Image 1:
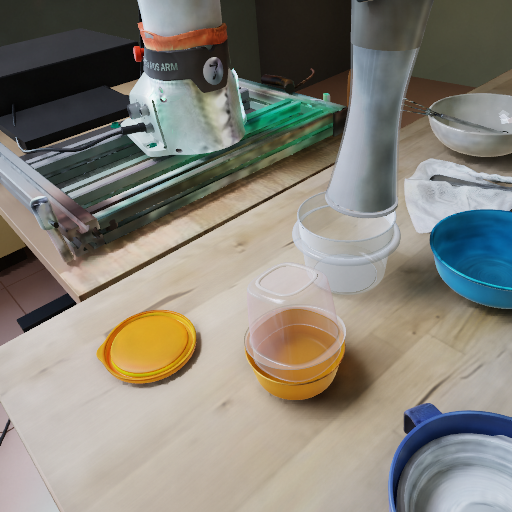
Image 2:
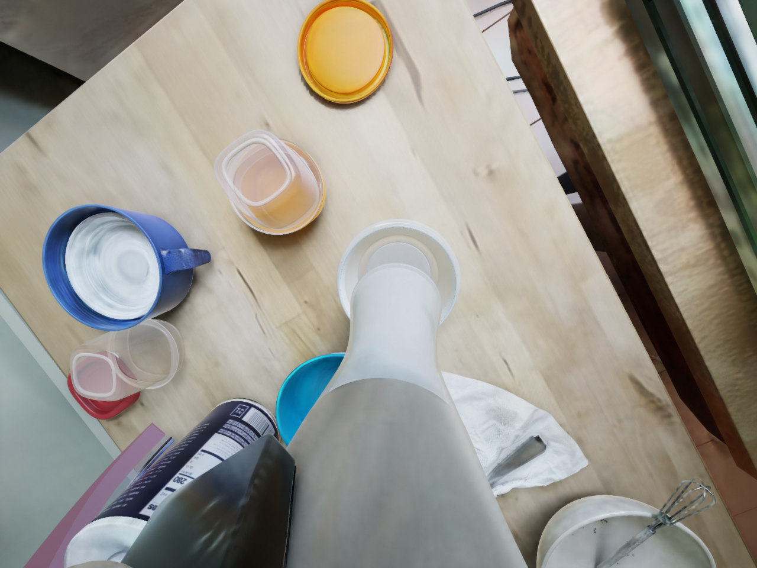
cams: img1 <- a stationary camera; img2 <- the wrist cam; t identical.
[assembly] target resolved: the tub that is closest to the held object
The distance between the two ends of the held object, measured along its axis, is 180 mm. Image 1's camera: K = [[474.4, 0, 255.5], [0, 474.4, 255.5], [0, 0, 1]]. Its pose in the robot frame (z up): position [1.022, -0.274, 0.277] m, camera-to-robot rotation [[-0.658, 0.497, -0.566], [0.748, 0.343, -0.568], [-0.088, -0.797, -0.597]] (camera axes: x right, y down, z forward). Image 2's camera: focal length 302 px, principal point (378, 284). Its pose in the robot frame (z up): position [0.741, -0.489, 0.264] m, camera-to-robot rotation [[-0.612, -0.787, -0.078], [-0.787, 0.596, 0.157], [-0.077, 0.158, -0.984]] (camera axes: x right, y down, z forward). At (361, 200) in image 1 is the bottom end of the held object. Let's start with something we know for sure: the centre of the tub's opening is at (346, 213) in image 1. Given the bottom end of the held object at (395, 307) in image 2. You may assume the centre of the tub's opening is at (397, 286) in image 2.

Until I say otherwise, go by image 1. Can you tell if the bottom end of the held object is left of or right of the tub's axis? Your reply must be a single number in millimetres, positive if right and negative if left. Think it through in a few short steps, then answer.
Leading end at (361, 200), tub at (346, 213)
Gap along the axis ≈ 11.1 mm
Pushed straight in, it lands at (360, 211)
Its miss has a component of 14.4 px right
Scale that way ≈ 1.16 px/mm
Offset = 14.4 / 1.16 = 12.4 mm
So: +12.4
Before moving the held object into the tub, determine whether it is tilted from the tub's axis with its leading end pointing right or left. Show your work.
Leading end at (361, 200)
50 mm back along its center line: (369, 145)
If it were straight, that would be at (363, 146)
The difference has a component of 5.7 px right
At about 1.27 px/mm, that's 5.7 / 1.27 = 4.5 mm
Its rear end leans asin(4.5 / 50) = 5° that way, so its leading end points left
So: Left
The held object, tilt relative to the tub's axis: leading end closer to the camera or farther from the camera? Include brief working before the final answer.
If it were straight, the held object would be seen about 60° from end-on
It's seen about 62° from end-on
Its rear end leans 62 - 60 = 2° farther from the camera, so its leading end points closer to the camera
So: Closer
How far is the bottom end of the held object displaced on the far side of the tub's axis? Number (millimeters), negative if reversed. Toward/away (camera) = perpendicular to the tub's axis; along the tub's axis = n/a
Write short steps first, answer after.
Leading end at (361, 200), tub at (346, 213)
Gap along the axis ≈ 11.1 mm
Pushed straight in, it lands at (360, 211)
Its miss has a component of 2.4 px farther from the camera
Scale that way ≈ 0.6 px/mm
Offset = 2.4 / 0.6 = 4.0 mm
So: +4.0
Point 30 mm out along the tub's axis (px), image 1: (346, 182)
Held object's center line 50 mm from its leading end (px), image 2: (392, 338)
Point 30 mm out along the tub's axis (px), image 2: (396, 294)
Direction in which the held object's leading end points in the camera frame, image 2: [0.08, -0.25, 0.96]
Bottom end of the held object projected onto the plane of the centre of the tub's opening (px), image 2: (395, 303)
